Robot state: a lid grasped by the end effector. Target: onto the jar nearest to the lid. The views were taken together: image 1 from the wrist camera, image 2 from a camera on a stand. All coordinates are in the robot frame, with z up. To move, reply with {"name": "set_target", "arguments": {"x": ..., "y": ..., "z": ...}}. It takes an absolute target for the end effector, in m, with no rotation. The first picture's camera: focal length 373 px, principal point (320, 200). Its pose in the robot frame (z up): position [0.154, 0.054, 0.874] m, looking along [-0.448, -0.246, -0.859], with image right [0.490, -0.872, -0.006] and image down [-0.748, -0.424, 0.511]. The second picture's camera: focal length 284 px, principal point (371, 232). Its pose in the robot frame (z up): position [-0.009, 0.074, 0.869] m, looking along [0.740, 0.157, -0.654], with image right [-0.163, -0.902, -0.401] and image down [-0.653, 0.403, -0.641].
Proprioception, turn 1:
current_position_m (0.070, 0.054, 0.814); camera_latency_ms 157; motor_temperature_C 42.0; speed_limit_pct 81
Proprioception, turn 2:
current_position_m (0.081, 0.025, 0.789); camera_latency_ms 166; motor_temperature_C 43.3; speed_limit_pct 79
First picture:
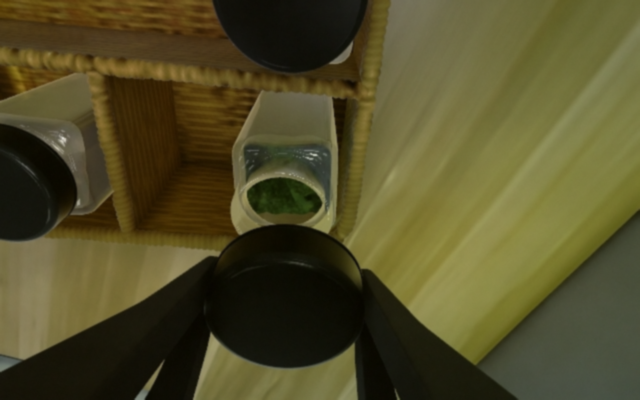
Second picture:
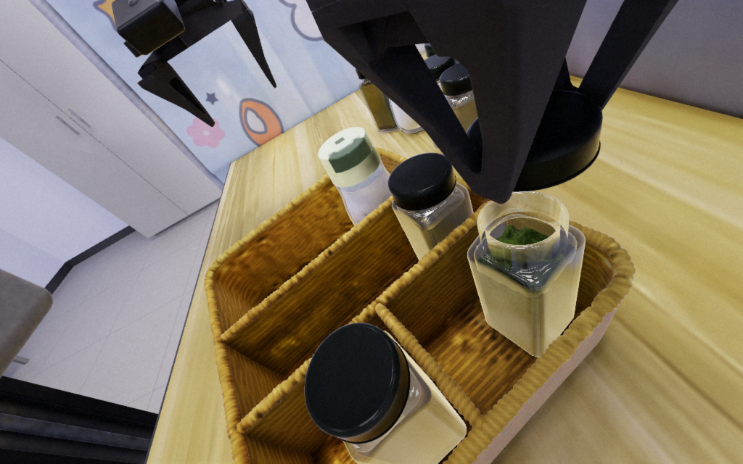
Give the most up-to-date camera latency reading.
166 ms
